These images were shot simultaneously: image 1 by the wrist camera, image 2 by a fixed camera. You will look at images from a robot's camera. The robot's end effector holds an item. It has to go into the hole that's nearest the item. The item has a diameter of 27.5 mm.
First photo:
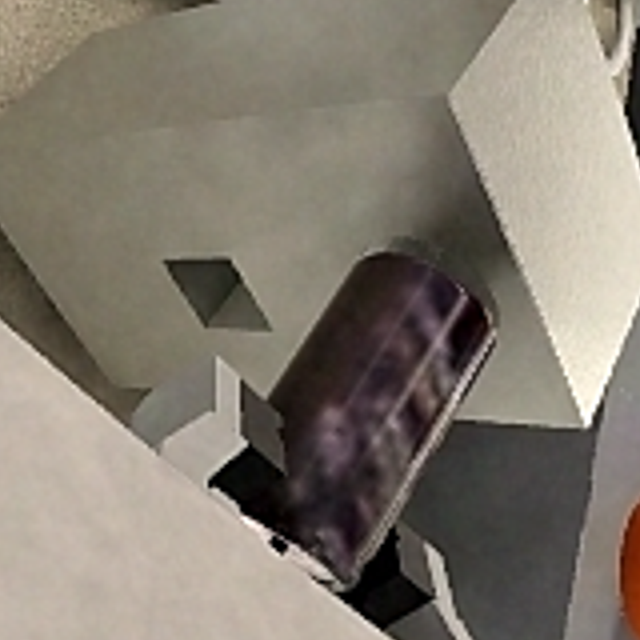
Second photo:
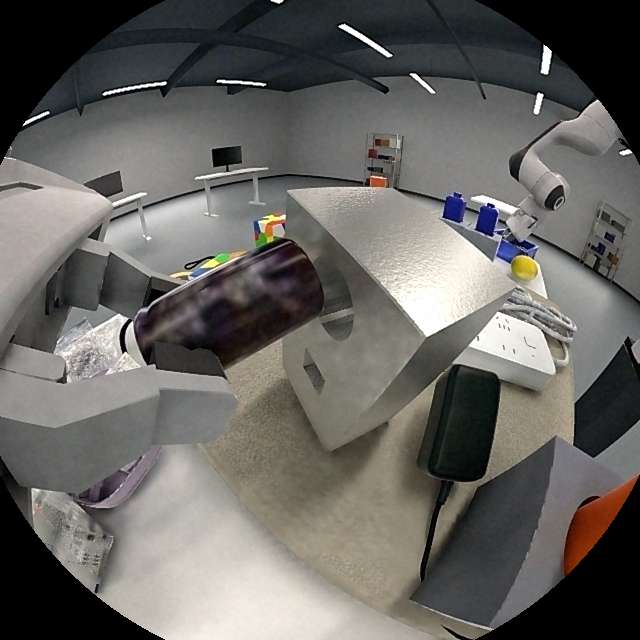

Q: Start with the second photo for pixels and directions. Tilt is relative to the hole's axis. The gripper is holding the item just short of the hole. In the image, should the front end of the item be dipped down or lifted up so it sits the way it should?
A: down
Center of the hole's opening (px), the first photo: (424, 297)
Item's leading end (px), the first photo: (427, 300)
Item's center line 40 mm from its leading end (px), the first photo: (306, 497)
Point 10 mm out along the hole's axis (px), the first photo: (401, 336)
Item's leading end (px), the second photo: (301, 276)
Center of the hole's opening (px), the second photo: (328, 299)
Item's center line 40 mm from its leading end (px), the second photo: (184, 338)
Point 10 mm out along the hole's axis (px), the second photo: (301, 307)
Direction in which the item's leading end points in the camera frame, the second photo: [0.82, -0.47, 0.33]
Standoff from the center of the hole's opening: 0.0076 m
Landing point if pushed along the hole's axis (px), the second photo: (322, 271)
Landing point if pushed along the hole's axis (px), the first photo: (444, 271)
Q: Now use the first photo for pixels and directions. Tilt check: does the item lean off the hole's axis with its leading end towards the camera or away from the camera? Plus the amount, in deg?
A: Towards, 12°
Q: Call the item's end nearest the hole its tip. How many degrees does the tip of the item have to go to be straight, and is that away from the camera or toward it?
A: 12°, away from the camera
